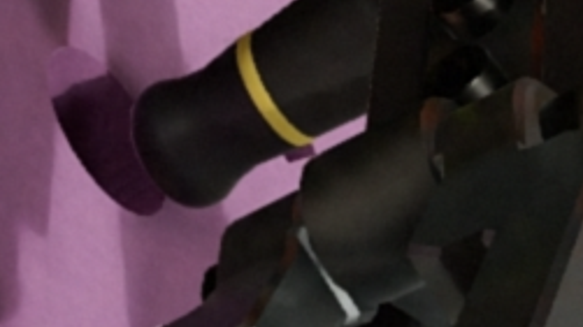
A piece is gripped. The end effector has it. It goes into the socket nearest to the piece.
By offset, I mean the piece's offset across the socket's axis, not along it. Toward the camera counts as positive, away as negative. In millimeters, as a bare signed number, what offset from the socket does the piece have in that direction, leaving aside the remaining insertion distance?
-4

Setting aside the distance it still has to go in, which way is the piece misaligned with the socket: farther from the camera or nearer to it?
Farther

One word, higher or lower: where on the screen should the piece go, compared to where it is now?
higher

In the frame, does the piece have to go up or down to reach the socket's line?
It has to go up in the frame.

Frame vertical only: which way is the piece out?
Toward the bottom
